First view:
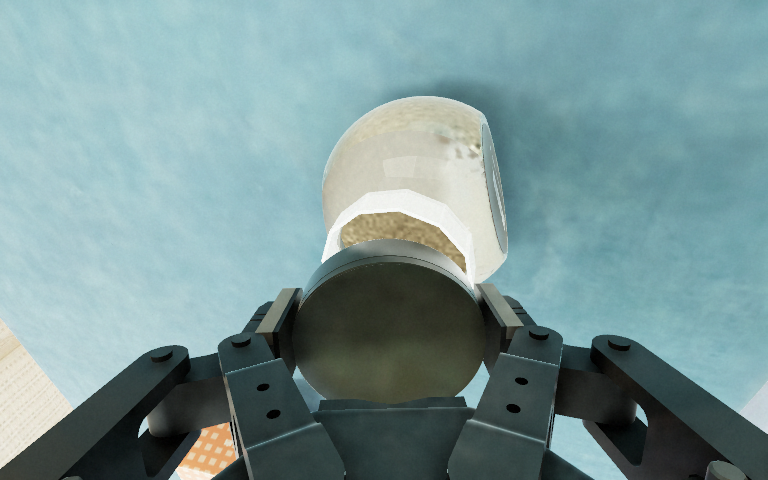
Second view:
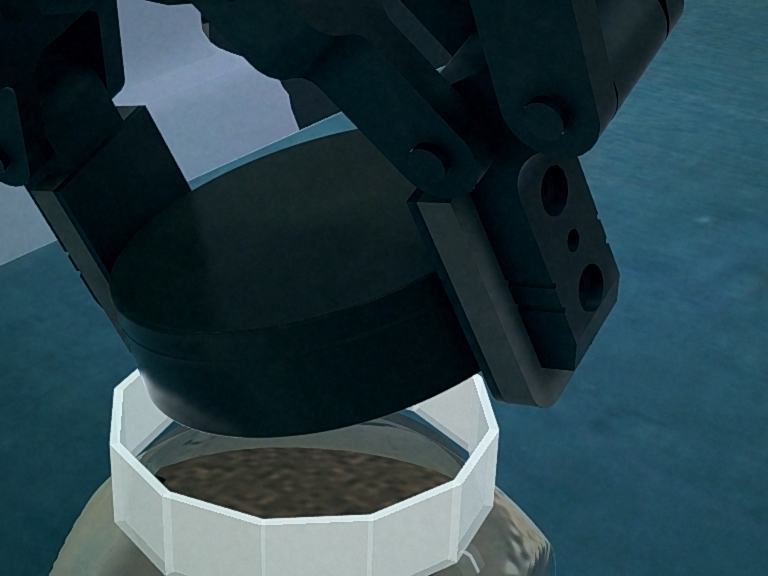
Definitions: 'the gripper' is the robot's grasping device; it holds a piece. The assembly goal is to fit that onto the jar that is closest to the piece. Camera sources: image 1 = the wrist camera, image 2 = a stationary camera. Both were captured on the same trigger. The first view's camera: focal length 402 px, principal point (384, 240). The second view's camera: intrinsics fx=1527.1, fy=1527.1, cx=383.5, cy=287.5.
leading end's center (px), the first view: (388, 317)
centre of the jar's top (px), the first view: (394, 274)
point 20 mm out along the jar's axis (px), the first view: (381, 311)
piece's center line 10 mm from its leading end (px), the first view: (388, 334)
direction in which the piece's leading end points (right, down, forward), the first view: [-0.01, -0.43, 0.90]
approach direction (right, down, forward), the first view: [0.24, -0.56, 0.80]
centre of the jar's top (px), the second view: (303, 408)
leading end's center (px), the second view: (349, 313)
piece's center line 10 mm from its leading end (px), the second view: (331, 256)
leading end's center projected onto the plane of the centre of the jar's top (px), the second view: (348, 377)
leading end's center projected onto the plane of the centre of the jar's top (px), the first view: (395, 297)
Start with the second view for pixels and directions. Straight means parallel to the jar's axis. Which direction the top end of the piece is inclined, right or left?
It is inclined to the left.
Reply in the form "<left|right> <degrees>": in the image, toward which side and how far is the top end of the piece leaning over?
left 17
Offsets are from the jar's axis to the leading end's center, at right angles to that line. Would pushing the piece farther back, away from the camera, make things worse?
Yes
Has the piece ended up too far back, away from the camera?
Yes
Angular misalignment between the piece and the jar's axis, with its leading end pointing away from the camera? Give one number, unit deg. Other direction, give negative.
-1
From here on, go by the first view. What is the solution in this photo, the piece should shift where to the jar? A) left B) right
A
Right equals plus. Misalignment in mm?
2.9 mm
